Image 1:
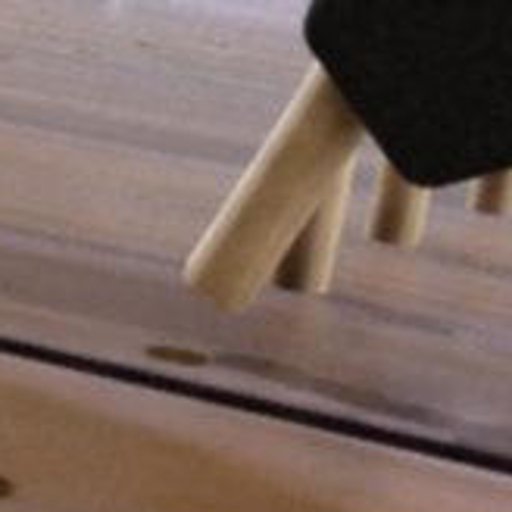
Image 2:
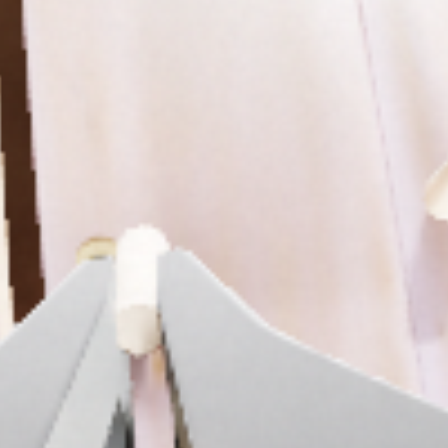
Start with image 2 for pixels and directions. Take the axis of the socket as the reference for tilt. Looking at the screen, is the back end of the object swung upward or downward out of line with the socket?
downward
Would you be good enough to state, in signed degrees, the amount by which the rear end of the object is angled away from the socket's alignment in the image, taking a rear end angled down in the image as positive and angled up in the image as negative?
+23.8°
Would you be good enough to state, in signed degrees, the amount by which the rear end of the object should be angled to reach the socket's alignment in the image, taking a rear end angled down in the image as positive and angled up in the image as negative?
-23.8°
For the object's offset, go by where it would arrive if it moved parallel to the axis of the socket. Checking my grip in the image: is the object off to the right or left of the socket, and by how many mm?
Right, 4.7 mm
